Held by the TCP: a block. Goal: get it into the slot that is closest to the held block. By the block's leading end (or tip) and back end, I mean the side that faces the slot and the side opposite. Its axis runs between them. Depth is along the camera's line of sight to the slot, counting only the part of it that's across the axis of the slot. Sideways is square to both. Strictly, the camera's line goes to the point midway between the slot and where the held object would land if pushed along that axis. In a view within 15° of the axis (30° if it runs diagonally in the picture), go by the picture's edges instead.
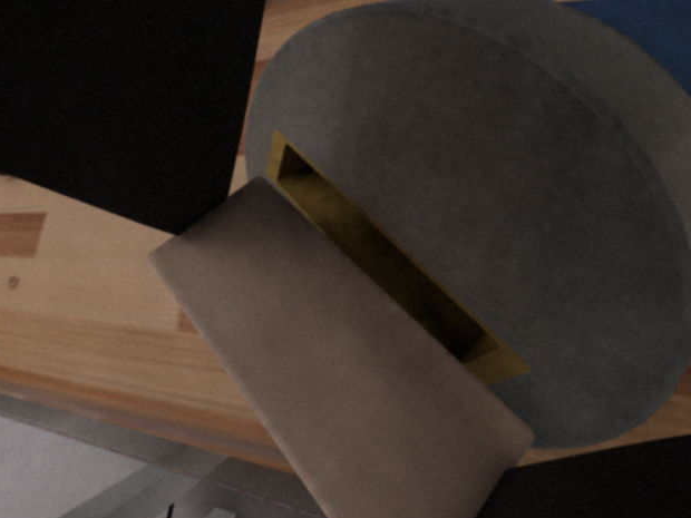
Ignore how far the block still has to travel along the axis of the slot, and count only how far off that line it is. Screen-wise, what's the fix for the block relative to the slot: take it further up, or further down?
Take it further up on the screen.
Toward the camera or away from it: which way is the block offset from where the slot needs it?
Toward
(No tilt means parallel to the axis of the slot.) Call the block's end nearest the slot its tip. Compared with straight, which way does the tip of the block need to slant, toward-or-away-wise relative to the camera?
Away from the camera
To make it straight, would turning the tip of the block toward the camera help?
No
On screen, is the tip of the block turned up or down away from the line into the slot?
up
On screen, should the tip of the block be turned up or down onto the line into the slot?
down
